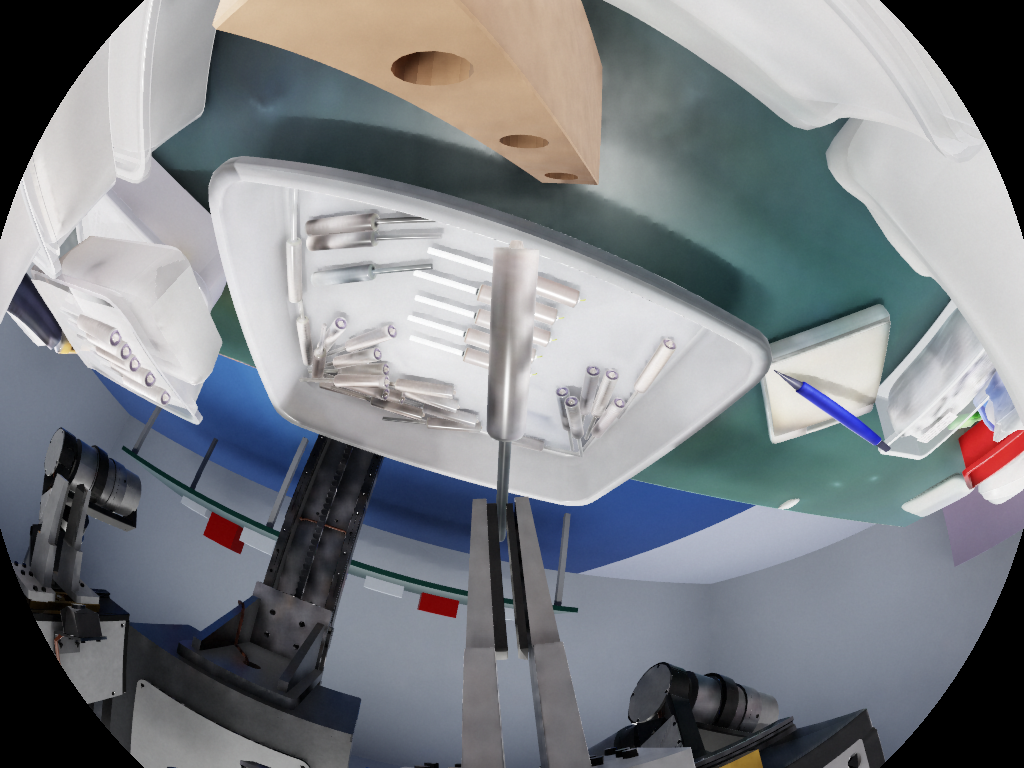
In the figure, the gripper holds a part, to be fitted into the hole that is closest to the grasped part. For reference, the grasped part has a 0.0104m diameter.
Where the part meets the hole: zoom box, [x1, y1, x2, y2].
[380, 10, 740, 370]
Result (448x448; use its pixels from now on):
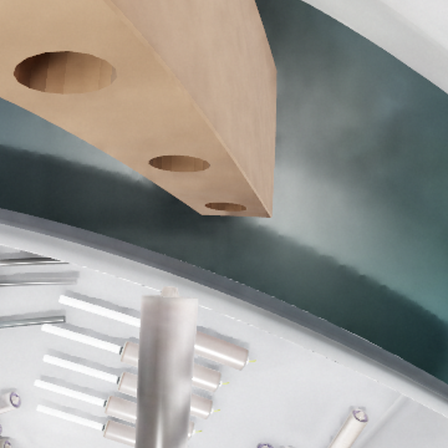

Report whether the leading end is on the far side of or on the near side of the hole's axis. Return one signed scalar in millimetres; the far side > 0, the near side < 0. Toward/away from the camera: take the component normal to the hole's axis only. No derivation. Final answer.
0

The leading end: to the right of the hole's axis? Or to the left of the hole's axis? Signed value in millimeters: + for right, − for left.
0

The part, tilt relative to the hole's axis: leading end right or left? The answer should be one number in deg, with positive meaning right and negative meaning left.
0

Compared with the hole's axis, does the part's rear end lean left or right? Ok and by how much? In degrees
0°

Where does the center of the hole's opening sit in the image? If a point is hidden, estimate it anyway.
(179,164)

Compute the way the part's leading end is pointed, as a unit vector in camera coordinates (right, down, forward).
[0.06, -0.93, -0.37]

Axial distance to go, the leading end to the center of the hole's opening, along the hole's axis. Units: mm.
24 mm

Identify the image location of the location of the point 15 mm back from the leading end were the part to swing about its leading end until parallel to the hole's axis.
(165,365)

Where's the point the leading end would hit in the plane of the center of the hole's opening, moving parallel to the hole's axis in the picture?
(177,163)
